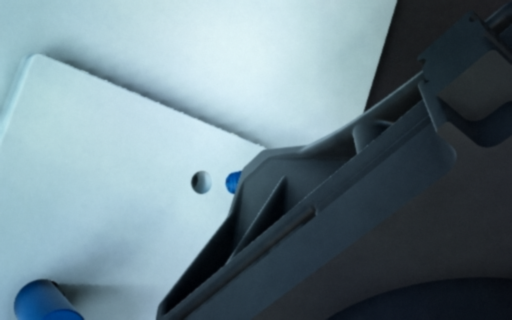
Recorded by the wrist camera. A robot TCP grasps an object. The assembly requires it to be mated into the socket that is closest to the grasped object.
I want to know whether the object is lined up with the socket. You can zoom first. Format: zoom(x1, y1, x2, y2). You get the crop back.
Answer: zoom(180, 150, 280, 250)
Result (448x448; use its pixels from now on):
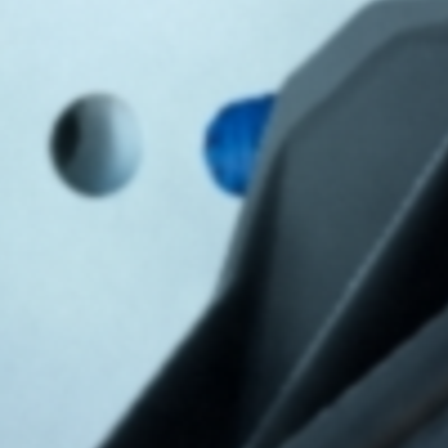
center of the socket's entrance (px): (99, 145)
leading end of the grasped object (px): (242, 149)
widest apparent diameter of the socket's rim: 102 px
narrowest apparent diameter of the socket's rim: 91 px
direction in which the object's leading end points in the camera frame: [-0.58, 0.14, 0.80]

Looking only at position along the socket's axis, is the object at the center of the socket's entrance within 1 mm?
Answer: no
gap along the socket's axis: 20 mm
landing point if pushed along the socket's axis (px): (134, 131)

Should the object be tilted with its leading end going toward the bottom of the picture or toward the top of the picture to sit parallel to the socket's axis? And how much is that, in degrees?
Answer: Can't tell exactly from this view: somewhere between 32° up and 4° up. A closer look or another angle would help.

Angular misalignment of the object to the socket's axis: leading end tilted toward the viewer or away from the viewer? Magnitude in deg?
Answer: Can't tell exactly from this view: probably between 21° toward and 7° away. I'd look again from closer, or from another side.

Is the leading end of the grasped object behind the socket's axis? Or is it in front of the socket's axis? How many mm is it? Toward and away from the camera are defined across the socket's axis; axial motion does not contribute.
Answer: behind, 3 mm

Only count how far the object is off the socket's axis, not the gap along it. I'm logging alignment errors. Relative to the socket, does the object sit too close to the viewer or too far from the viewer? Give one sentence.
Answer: It sits too far from the viewer.
